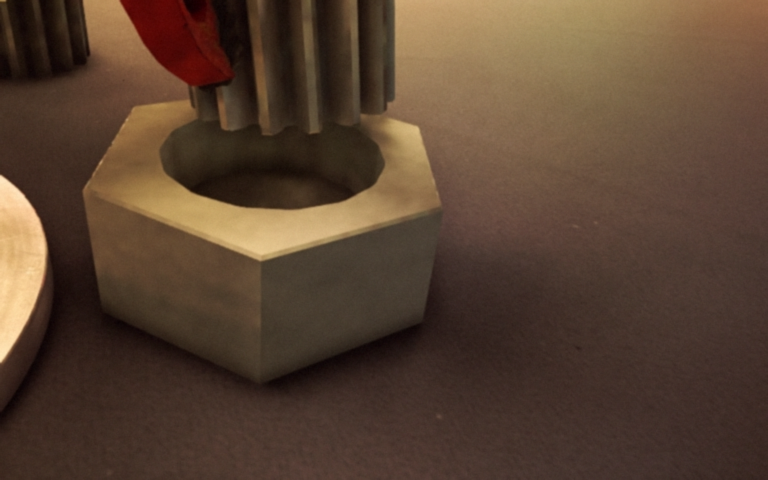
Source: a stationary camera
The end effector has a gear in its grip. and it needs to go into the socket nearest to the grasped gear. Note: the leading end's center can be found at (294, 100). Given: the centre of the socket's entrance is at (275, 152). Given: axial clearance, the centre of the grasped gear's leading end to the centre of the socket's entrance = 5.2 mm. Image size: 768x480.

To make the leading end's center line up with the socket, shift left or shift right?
Left
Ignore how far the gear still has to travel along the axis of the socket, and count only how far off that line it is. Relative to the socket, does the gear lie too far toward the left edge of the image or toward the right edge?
It lies too far toward the right edge.
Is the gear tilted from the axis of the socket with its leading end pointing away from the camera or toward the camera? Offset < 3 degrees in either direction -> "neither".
Toward
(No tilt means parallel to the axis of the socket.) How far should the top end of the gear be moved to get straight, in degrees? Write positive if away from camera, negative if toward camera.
-4.5°
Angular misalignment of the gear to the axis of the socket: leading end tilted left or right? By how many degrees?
Right, 6.4 degrees
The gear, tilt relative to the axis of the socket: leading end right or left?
Right
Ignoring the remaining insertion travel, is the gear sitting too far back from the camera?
Yes.
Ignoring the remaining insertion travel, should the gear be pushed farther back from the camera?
No.
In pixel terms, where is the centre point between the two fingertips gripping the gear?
(292, 54)
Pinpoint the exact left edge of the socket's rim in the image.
(160, 146)
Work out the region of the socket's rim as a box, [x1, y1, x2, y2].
[159, 108, 385, 209]
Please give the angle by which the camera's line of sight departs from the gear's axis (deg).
72.6 degrees
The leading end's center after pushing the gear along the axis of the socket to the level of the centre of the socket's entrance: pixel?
(294, 122)
